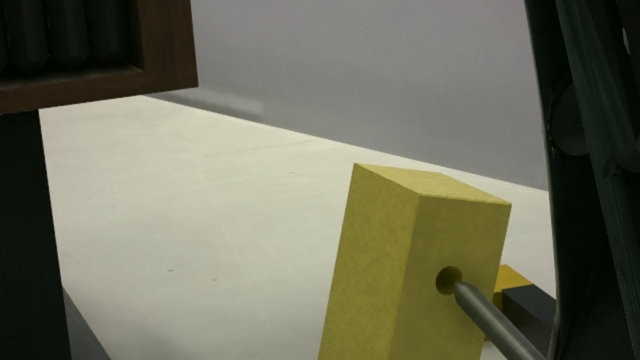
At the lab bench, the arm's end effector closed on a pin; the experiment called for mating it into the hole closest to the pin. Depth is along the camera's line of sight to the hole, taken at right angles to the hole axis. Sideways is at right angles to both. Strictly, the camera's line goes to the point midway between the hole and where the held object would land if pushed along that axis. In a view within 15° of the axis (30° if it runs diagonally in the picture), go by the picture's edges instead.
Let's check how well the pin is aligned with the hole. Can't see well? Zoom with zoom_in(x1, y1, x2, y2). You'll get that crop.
zoom_in(400, 220, 540, 360)
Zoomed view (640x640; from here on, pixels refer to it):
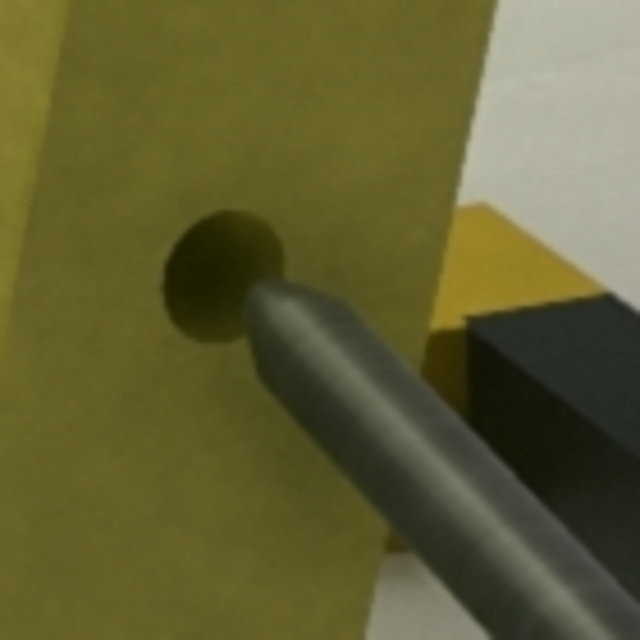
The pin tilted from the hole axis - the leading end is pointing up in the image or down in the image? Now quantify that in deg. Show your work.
Leading end at [265, 301]
30 mm back along its center line: [549, 607]
If it were straight, that would be at [594, 494]
The difference has a component of 119.5 px down in the image
At about 21.84 px/mm, that's 119.5 / 21.84 = 5.5 mm
Its tail end leans asin(5.5 / 30) = 11° that way, so its leading end points up in the image
Answer: Up, 11°
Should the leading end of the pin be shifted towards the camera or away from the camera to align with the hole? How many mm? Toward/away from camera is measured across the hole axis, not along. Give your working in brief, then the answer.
Leading end at [265, 301], hole at [224, 277]
Gap along the axis ≈ 3.8 mm
Pushed straight in, it lands at [228, 279]
Its miss has a component of 4.5 px away from the camera
Scale that way ≈ 16.14 px/mm
Offset = 4.5 / 16.14 = 0.3 mm
Answer: Towards, 0.3 mm
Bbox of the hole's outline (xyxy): [162, 210, 285, 344]
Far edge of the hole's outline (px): [274, 307]
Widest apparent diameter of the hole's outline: 140 px
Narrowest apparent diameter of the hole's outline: 116 px
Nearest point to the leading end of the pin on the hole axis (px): [261, 299]
